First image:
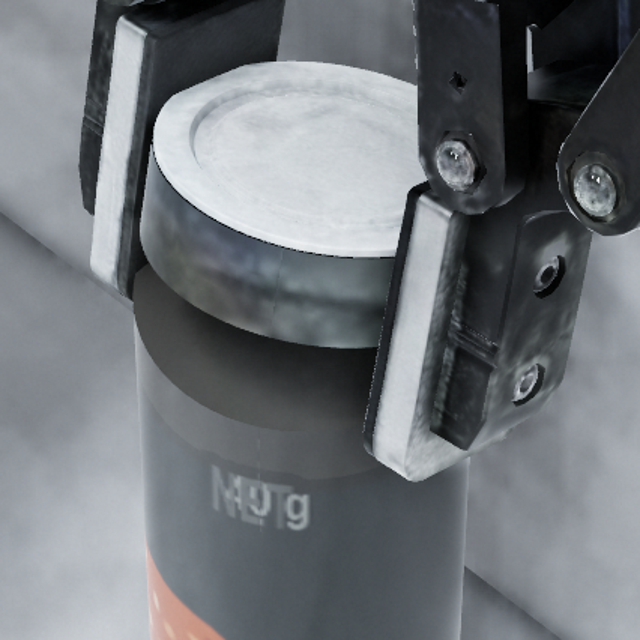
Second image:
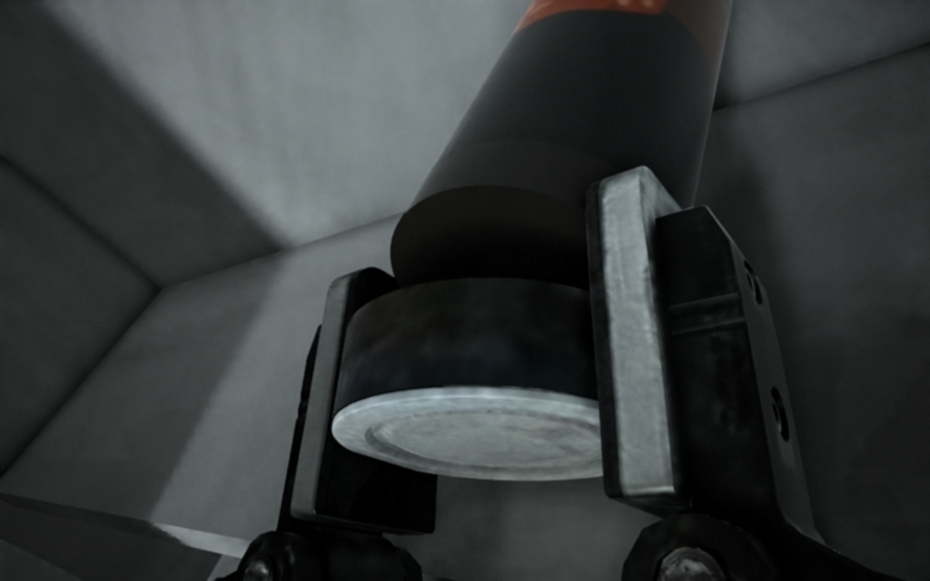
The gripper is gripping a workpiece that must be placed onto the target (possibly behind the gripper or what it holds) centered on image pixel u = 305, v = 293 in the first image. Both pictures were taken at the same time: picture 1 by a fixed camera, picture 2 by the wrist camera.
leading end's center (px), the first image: (314,248)
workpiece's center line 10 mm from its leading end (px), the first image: (327,174)
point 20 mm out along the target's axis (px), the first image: (305,182)
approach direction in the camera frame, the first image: [0.00, 0.60, 0.80]
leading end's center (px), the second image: (499,350)
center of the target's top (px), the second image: (521,298)
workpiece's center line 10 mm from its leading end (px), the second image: (496,424)
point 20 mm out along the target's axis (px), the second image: (473,421)
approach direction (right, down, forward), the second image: [0.34, -0.73, 0.59]
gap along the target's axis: 8.7 mm
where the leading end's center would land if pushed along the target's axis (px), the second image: (518,302)
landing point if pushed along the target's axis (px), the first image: (314,295)

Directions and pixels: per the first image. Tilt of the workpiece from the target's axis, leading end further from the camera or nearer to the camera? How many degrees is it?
nearer, 18°

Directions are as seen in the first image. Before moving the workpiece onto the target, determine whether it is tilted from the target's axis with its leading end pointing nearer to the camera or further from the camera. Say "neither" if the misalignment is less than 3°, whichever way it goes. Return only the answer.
nearer

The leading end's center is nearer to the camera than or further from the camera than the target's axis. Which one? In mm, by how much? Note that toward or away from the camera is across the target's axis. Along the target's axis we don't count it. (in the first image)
nearer, 0.2 mm

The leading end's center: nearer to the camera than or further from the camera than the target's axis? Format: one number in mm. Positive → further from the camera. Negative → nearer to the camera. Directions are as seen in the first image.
-0.2

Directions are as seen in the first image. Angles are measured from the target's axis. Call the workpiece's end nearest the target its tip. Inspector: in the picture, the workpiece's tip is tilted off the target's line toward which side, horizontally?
Left

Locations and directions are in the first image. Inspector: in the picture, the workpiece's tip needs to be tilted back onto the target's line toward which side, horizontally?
Right

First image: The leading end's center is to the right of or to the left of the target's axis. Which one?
right

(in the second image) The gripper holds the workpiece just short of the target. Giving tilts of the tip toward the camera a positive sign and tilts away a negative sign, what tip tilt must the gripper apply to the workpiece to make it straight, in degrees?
-9°

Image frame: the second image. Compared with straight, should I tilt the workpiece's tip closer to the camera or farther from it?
Farther from the camera.
